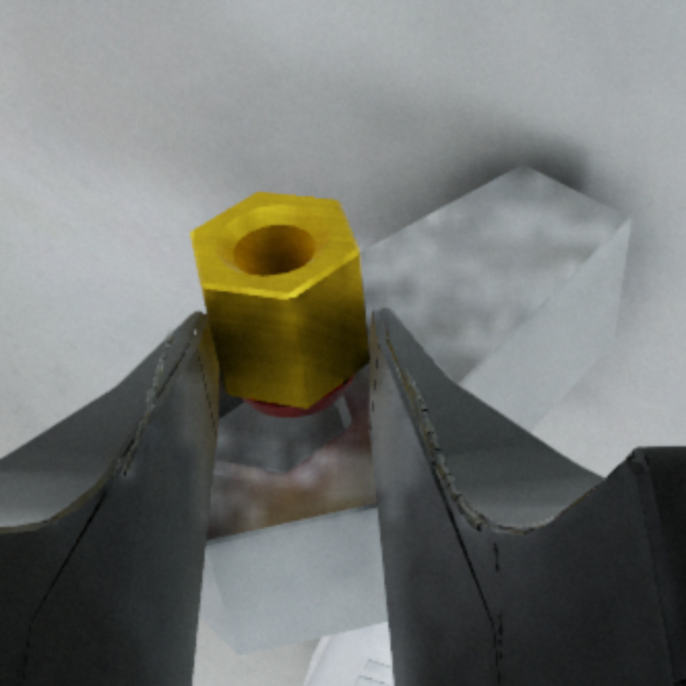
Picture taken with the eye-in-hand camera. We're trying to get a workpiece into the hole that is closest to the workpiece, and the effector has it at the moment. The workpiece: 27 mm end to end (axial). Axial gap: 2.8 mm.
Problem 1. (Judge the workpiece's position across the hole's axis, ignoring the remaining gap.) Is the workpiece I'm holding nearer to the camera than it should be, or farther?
It's farther than it should be.

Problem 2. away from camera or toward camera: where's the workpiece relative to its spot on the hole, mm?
away from camera, 3.3 mm
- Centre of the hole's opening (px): (267, 407)
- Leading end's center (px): (294, 375)
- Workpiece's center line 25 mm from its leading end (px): (274, 250)
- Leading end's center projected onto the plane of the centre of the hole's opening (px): (296, 387)
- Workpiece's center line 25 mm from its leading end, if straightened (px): (276, 249)
